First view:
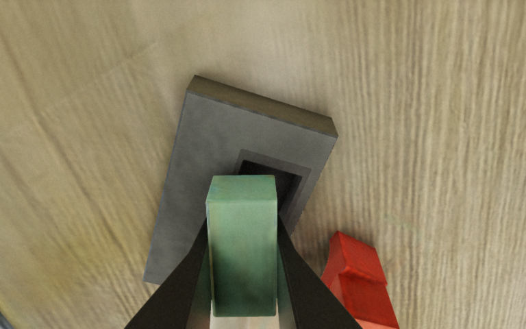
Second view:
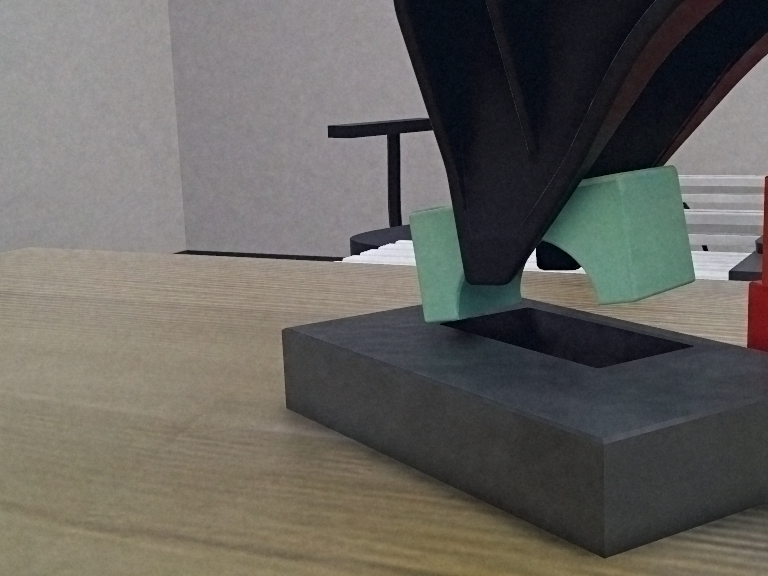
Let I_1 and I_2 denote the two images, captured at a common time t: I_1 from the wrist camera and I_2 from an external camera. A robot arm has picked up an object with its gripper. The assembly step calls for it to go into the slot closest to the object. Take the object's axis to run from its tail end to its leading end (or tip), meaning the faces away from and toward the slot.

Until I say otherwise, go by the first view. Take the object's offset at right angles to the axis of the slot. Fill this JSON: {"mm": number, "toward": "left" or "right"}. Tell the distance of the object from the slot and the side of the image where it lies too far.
{"mm": 4, "toward": "left"}
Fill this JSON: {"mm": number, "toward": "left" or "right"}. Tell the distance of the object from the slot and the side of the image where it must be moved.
{"mm": 4, "toward": "right"}
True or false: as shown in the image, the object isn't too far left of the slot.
False
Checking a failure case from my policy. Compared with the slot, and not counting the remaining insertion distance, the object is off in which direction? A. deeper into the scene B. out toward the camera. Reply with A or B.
A
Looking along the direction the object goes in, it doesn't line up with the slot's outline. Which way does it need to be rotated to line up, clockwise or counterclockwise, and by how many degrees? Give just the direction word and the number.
clockwise 18
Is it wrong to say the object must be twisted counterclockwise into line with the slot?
Yes
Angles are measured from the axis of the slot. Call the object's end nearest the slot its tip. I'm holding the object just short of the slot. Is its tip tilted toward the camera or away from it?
Away from the camera.
